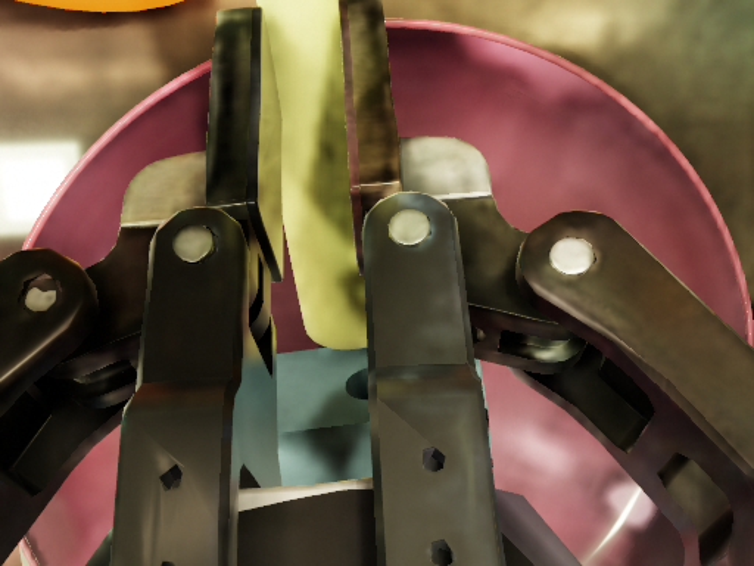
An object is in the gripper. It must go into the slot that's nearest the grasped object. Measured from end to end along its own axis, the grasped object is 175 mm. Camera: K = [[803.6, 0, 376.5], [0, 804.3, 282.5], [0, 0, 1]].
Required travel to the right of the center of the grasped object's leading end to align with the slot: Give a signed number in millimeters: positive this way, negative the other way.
6.3
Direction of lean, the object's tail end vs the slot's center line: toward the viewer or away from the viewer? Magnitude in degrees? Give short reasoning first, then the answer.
Leading end at (354, 345)
50 mm back along its center line: (324, 160)
If it were straight, that would be at (305, 174)
The difference has a component of 10.2 px away from the viewer
At about 3.45 px/mm, that's 10.2 / 3.45 = 3.0 mm
Its tail end leans asin(3.0 / 50) = 3° that way, so its leading end points toward the viewer
Answer: 3 degrees away
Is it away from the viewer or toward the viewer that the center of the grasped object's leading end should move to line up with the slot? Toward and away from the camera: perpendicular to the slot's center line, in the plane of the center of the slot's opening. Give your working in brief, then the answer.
Leading end at (354, 345), slot at (393, 380)
Gap along the axis ≈ 3.0 mm
Pushed straight in, it lands at (356, 353)
Its miss has a component of 35.2 px away from the viewer
Scale that way ≈ 3.58 px/mm
Offset = 35.2 / 3.58 = 9.8 mm
Answer: Toward
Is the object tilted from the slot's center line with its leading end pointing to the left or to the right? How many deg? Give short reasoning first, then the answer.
Leading end at (354, 345)
50 mm back along its center line: (324, 160)
If it were straight, that would be at (305, 174)
The difference has a component of 21.4 px to the right
At about 5.55 px/mm, that's 21.4 / 5.55 = 3.9 mm
Its tail end leans asin(3.9 / 50) = 4° that way, so its leading end points to the left
Answer: 4 degrees left
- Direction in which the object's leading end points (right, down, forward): [0.09, 0.73, 0.68]
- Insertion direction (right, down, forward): [0.15, 0.67, 0.73]
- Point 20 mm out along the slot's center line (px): (379, 322)
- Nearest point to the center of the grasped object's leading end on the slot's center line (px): (391, 372)
